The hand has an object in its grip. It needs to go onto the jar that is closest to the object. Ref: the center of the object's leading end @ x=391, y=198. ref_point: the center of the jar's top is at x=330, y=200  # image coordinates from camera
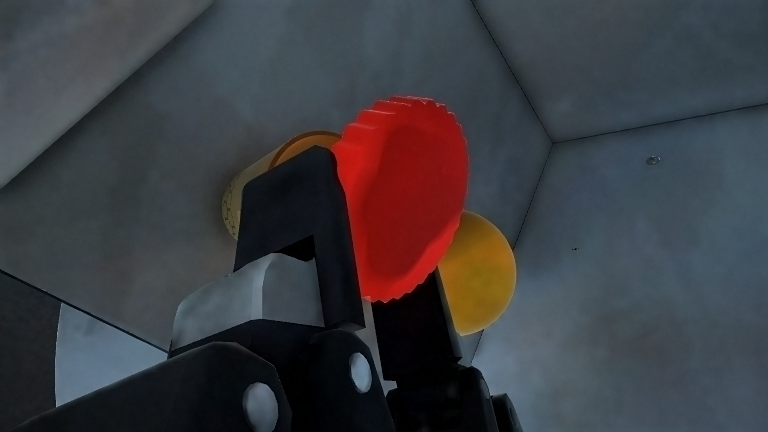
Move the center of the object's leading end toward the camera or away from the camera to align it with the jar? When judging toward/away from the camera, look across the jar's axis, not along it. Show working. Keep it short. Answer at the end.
Leading end at x=391, y=198, jar at x=330, y=200
Gap along the axis ≈ 32.5 mm
Pushed straight on, it lands at x=324, y=206
Its miss has a component of 6.9 px toward the camera
Scale that way ≈ 2.67 px/mm
Offset = 6.9 / 2.67 = 2.6 mm
So: Away
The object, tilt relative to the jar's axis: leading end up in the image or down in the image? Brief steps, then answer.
Leading end at x=391, y=198
10 mm back along its center line: x=422, y=209
If it were straight, that would be at x=419, y=195
The difference has a component of 13.9 px down in the image
At about 4.24 px/mm, that's 13.9 / 4.24 = 3.3 mm
Its rear end leans asin(3.3 / 10) = 19° that way, so its leading end points up in the image
So: Up
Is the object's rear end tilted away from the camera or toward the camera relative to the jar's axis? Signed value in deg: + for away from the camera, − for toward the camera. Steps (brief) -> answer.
Leading end at x=391, y=198
10 mm back along its center line: x=422, y=209
If it were straight, that would be at x=419, y=195
The difference has a component of 3.9 px away from the camera
At about 2.98 px/mm, that's 3.9 / 2.98 = 1.3 mm
Its rear end leans asin(1.3 / 10) = 7° that way, so its leading end points toward the camera
So: 7
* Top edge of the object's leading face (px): x=405, y=95
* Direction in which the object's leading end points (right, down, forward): [-0.74, -0.27, 0.62]
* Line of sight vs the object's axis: 52°
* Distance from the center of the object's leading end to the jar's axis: 3.0 mm
